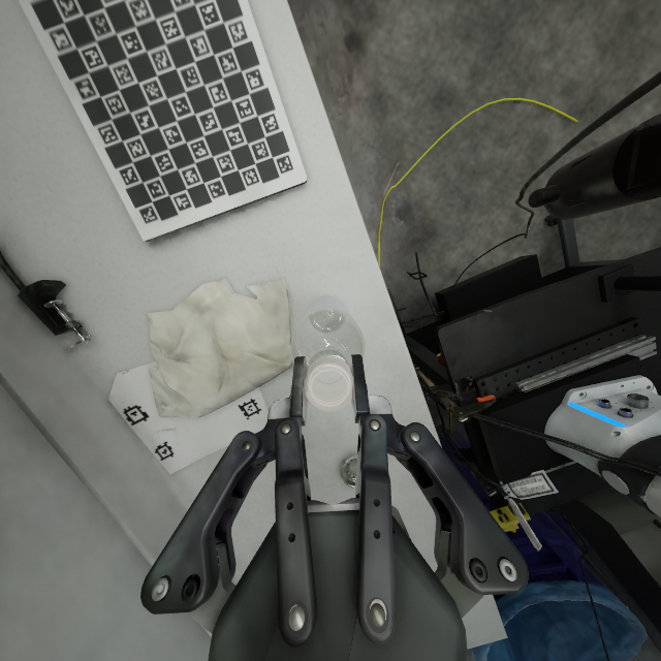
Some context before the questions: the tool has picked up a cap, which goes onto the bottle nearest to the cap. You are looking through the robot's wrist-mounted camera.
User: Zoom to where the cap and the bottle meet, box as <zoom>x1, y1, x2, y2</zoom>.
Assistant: <zoom>270, 310, 380, 420</zoom>
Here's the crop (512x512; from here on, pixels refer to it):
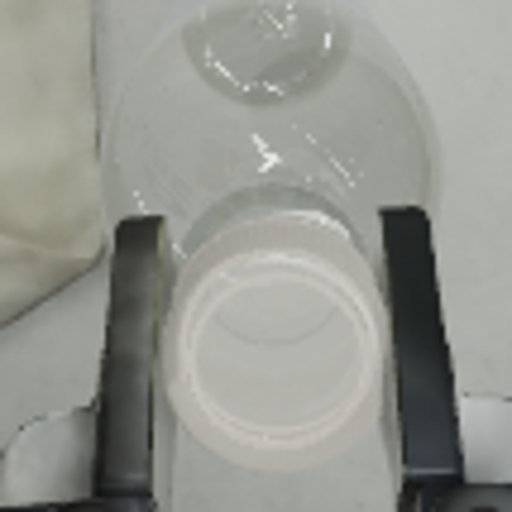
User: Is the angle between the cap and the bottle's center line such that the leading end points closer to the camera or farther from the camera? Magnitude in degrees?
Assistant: farther, 8 degrees
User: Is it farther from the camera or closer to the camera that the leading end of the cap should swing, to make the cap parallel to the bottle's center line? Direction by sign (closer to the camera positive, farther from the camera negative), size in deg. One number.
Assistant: 8
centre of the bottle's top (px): (273, 281)
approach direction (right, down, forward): [-0.02, -0.22, 0.97]
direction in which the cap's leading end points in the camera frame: [-0.02, -0.08, 1.00]
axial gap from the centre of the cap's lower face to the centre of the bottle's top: 12.5 mm
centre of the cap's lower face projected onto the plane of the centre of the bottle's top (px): (275, 283)
